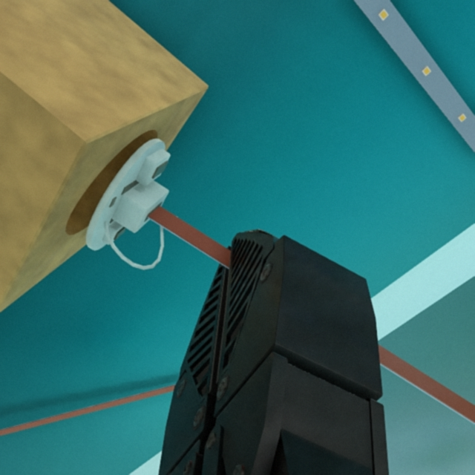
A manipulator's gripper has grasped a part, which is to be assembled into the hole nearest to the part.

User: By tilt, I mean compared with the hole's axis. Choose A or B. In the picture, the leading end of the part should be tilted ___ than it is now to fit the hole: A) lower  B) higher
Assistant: B
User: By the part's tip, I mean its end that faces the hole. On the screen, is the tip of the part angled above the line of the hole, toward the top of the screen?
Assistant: No
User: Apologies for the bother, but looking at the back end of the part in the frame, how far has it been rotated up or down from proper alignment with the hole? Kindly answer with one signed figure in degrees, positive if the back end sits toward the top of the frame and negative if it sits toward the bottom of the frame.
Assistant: +7.0°
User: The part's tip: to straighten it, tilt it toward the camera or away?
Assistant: Toward, by 2.6°.
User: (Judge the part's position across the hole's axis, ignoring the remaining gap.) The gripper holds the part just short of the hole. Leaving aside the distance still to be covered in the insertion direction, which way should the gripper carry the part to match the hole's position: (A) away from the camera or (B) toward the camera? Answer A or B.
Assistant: B
